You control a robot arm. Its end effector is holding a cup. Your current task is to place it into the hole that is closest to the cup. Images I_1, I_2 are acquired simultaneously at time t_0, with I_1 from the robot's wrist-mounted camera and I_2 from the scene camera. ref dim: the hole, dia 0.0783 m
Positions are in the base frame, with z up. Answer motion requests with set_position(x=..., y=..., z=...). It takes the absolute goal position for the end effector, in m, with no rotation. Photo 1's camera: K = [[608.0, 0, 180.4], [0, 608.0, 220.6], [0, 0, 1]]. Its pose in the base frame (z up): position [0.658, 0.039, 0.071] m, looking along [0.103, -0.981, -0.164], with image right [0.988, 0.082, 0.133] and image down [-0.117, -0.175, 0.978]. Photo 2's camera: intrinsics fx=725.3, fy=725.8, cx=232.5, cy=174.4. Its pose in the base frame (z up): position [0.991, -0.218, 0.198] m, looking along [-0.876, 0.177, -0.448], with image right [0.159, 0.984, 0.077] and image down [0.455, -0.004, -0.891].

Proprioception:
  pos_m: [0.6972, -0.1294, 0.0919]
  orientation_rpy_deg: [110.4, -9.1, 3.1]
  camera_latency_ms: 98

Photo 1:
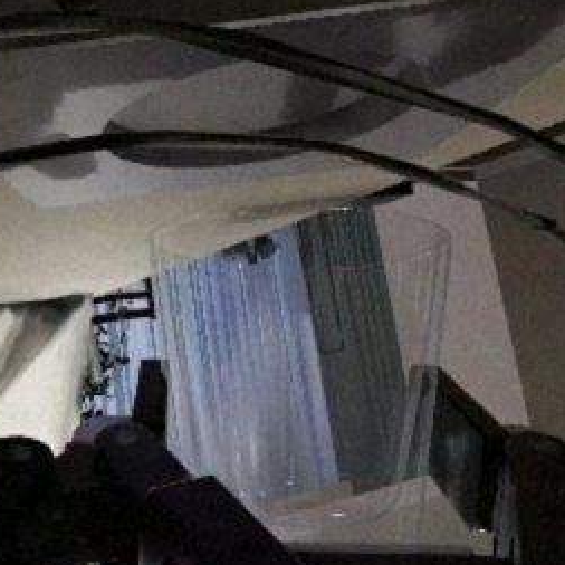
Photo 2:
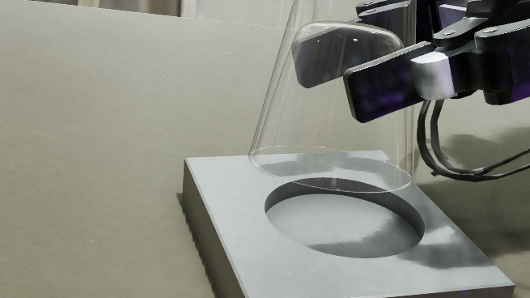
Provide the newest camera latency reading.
98 ms
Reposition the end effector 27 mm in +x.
set_position(x=0.7242, y=-0.1294, z=0.0919)
